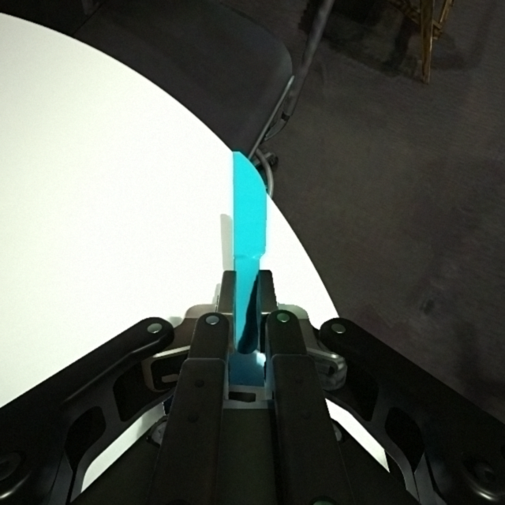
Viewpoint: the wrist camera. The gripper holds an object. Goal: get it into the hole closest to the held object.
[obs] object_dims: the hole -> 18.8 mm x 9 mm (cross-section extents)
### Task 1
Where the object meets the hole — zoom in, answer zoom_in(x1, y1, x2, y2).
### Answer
zoom_in(160, 260, 340, 440)
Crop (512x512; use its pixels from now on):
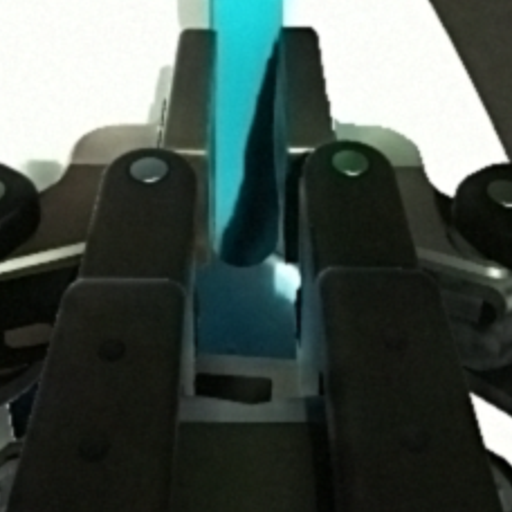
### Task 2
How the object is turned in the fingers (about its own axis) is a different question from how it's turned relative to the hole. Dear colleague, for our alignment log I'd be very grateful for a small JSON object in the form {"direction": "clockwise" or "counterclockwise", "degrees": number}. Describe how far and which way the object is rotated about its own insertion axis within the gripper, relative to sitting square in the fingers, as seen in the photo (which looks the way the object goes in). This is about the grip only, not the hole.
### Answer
{"direction": "counterclockwise", "degrees": 6.3}
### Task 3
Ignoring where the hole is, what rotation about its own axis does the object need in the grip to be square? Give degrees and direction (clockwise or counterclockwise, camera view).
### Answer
6.3° clockwise
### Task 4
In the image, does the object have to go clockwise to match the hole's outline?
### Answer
Yes.
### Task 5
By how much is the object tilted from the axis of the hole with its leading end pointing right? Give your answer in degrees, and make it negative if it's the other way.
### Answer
-0.3
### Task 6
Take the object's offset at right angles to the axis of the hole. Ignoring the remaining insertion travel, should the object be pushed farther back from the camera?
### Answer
No.
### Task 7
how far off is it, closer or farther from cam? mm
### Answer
farther, 4.6 mm
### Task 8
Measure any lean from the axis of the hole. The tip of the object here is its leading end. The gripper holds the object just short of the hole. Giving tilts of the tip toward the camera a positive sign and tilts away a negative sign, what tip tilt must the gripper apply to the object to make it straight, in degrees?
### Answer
-4.0°
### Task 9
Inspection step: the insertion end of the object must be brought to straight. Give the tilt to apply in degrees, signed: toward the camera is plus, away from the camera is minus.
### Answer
-4.0°
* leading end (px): (244, 263)
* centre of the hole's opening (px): (224, 392)
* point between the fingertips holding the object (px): (250, 76)
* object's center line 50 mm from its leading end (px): (246, 16)
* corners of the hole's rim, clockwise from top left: (181, 371), (273, 377), (270, 415), (173, 408)
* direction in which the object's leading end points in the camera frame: [-0.01, 0.97, 0.26]
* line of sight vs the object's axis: 55.1°
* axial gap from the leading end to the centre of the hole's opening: 27.1 mm
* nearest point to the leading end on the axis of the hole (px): (223, 280)
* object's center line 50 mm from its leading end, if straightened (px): (244, 23)
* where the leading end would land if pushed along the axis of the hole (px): (244, 373)
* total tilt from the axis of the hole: 4.0°
